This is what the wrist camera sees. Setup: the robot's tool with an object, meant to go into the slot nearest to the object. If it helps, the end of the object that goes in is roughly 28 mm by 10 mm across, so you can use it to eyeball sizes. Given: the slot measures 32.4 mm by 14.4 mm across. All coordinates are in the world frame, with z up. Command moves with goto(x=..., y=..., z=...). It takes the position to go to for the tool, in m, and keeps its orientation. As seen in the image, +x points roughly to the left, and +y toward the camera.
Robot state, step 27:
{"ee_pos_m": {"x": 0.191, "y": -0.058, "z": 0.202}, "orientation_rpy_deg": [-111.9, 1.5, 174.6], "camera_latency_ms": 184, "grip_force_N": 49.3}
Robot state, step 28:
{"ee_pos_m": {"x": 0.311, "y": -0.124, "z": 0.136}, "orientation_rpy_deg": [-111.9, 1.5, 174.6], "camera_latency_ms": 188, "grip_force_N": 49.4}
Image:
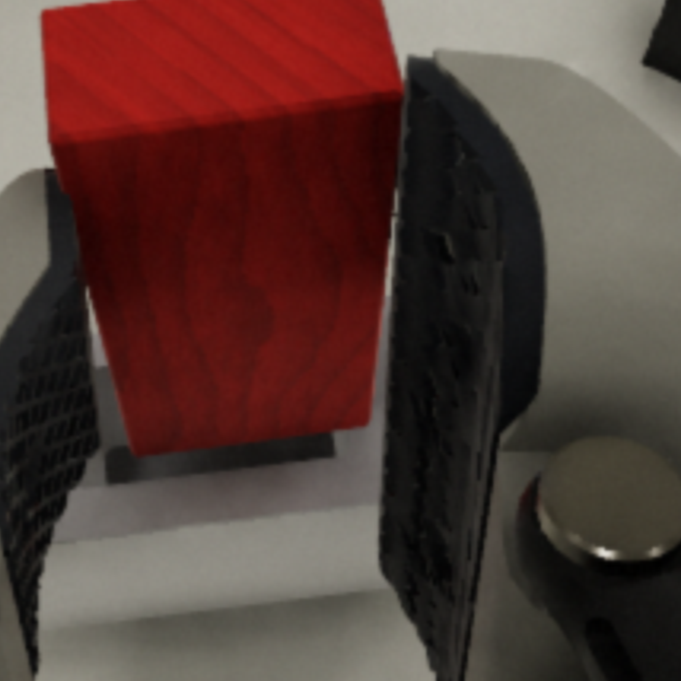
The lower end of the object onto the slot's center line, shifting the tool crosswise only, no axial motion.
goto(x=0.316, y=-0.126, z=0.136)
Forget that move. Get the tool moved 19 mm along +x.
goto(x=0.330, y=-0.124, z=0.136)
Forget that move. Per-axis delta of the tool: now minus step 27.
{"x": 0.120, "y": -0.066, "z": -0.066}
